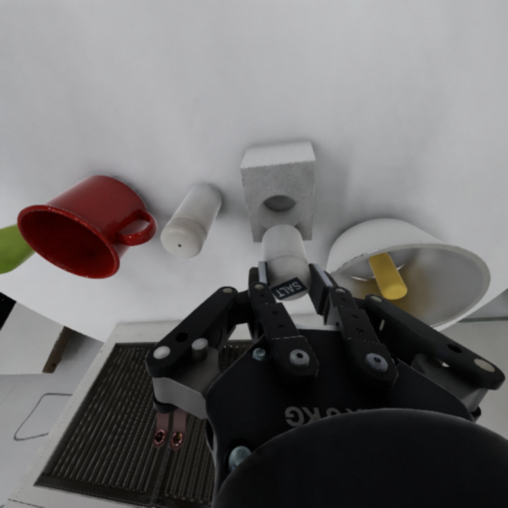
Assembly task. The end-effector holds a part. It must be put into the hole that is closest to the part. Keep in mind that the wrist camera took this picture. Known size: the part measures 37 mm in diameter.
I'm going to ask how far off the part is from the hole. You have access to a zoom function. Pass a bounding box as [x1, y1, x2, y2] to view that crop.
[210, 160, 370, 320]
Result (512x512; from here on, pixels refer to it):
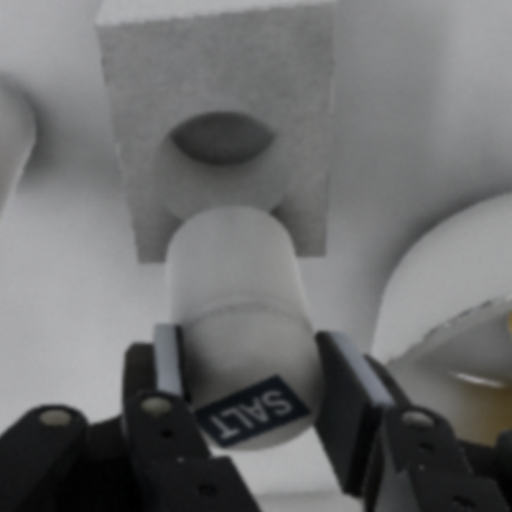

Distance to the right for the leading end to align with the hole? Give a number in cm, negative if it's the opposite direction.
-0.31

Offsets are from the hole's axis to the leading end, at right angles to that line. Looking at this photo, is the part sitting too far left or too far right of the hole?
It's sitting too far right.

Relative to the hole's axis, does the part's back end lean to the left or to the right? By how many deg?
Right, 5 degrees

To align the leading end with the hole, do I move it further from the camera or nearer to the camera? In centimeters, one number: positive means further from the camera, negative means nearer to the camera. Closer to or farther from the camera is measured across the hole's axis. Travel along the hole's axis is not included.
-2.32

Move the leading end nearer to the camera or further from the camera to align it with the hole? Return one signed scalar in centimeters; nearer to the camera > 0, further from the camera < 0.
2.32

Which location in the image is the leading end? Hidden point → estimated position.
(228, 253)

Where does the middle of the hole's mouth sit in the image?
(220, 174)

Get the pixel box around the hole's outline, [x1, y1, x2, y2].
[152, 111, 290, 229]

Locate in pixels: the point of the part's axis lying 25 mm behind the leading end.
(235, 310)

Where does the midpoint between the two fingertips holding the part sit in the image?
(241, 367)

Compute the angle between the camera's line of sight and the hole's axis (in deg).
32 degrees

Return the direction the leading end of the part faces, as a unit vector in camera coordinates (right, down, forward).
[0.02, -0.67, 0.74]

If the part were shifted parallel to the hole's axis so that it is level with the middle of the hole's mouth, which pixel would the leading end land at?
(229, 240)

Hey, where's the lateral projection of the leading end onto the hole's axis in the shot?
(219, 186)
